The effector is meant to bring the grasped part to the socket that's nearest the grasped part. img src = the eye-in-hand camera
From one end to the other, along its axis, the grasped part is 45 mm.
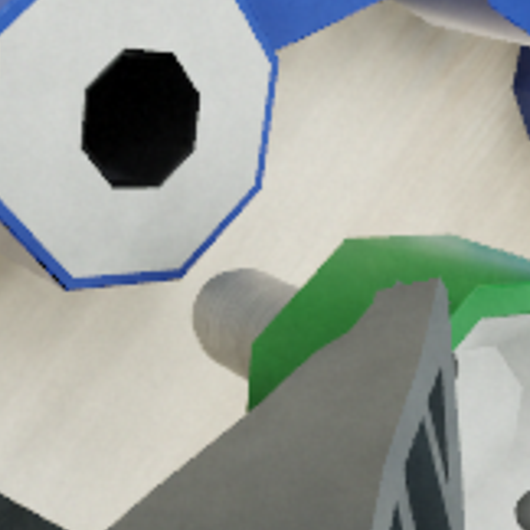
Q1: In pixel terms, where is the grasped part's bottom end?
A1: [228, 310]
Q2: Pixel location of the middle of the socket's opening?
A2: [142, 120]
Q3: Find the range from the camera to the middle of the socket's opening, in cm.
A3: 11.6 cm
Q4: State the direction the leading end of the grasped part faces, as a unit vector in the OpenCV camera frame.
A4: [-0.62, -0.32, 0.71]
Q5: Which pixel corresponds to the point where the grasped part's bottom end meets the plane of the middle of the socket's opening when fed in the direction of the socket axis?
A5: [196, 295]
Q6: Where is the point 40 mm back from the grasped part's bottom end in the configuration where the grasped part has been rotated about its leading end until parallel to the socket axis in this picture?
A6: [505, 449]
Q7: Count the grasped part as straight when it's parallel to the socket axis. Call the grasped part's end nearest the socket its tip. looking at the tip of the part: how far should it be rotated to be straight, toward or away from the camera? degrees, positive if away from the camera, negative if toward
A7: -10°
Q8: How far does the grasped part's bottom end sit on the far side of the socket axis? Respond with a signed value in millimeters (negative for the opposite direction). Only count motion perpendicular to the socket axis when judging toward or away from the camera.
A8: 16.3
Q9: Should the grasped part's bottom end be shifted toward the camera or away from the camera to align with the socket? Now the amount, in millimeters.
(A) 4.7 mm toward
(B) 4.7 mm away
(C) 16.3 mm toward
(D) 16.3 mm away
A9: C
